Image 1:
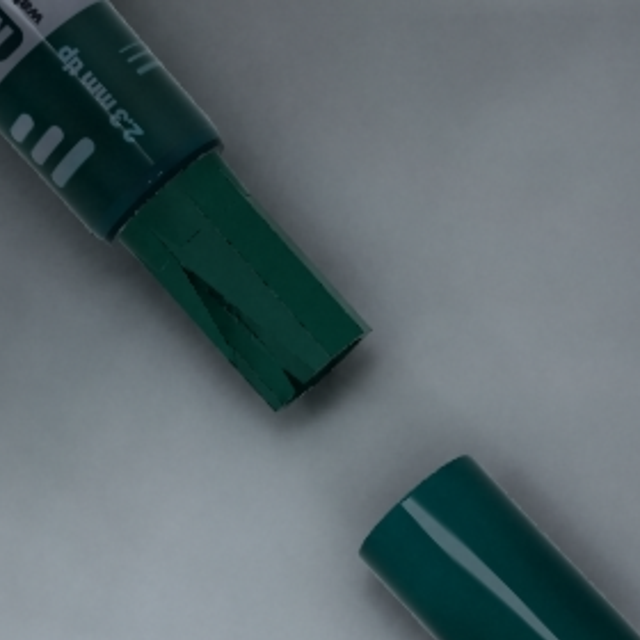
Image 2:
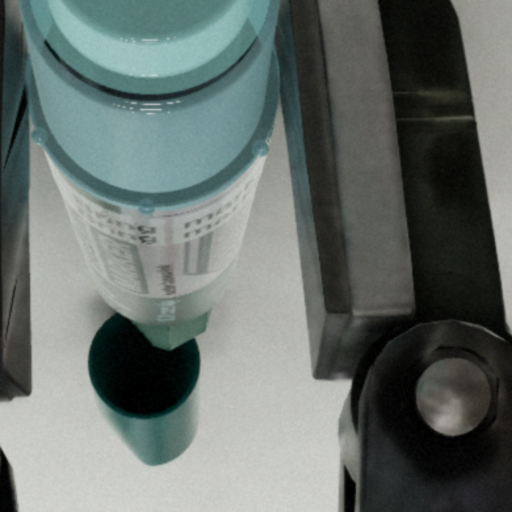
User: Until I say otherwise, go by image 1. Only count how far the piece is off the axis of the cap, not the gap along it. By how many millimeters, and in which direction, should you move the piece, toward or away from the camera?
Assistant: 4 mm toward the camera

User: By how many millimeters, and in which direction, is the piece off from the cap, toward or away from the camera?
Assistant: 4 mm away from the camera

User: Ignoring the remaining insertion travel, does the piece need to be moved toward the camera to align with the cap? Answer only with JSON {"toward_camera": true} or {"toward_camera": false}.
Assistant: {"toward_camera": true}

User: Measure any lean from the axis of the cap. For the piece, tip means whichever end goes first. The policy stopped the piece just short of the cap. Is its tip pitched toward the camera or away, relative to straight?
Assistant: Its tip is pitched away from the camera.

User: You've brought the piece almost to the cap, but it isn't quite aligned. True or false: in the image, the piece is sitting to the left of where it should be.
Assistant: False

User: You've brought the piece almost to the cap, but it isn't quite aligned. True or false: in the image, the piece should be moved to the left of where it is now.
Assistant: True

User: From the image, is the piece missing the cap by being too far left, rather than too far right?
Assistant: No
